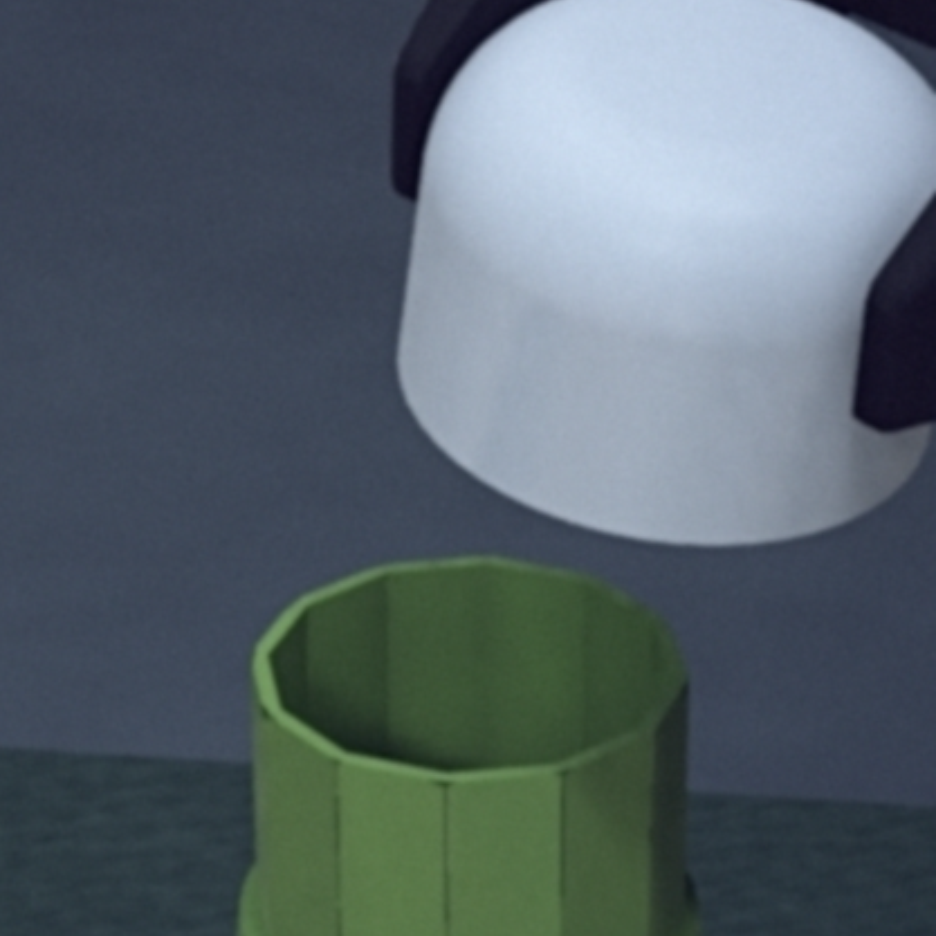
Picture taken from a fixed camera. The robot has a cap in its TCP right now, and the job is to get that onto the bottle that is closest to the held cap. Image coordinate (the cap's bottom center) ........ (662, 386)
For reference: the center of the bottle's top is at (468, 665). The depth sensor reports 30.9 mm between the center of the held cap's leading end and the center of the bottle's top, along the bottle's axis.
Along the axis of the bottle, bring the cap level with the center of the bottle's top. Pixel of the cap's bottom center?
(657, 710)
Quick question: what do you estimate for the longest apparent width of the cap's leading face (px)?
535
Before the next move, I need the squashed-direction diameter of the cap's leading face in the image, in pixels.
295
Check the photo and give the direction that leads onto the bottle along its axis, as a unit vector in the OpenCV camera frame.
[0.04, 0.87, 0.49]
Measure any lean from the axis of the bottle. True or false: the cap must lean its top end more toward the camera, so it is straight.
False
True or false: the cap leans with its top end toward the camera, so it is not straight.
True
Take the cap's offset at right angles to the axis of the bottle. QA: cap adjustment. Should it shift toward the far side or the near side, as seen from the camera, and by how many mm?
Far side, 7.0 mm
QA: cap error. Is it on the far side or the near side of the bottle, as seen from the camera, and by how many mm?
Near side, 7.0 mm
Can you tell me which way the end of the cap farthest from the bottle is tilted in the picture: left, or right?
Right
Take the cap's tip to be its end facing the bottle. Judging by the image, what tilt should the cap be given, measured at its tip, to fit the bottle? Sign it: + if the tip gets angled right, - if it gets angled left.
6.7°
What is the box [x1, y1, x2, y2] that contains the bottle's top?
[252, 556, 687, 781]
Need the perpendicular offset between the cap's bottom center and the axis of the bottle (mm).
17.5
